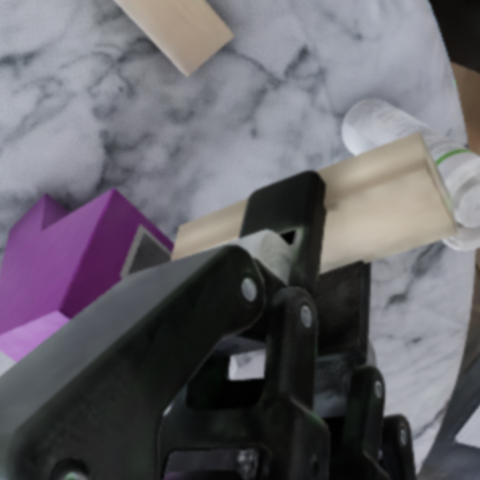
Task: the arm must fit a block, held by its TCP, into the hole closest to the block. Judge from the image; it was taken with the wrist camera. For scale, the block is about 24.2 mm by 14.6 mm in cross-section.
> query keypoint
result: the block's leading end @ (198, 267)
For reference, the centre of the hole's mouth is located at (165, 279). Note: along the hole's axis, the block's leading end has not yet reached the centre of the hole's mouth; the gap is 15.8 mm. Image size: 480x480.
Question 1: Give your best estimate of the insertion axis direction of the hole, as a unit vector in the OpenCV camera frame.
[-0.78, 0.29, 0.55]
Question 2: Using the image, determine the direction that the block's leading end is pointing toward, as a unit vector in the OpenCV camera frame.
[-0.83, 0.28, 0.49]
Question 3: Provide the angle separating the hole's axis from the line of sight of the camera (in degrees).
49°
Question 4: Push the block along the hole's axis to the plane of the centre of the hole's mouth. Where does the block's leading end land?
(162, 282)
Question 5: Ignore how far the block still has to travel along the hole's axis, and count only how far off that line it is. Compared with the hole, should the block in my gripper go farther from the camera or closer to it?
It should go farther from the camera.
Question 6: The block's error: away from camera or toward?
Toward the camera.
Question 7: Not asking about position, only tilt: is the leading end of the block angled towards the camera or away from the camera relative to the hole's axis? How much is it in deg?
Towards, 4°
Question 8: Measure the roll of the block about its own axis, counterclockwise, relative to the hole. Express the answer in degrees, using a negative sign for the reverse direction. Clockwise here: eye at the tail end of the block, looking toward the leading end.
2
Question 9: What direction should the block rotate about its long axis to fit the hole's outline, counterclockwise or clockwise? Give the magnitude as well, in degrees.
Clockwise, 2°
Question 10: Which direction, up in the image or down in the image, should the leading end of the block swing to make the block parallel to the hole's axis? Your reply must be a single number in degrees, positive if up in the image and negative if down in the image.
-1
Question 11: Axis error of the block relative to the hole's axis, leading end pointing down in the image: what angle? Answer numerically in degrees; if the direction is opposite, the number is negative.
-1
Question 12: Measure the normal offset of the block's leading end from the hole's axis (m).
0.0020 m
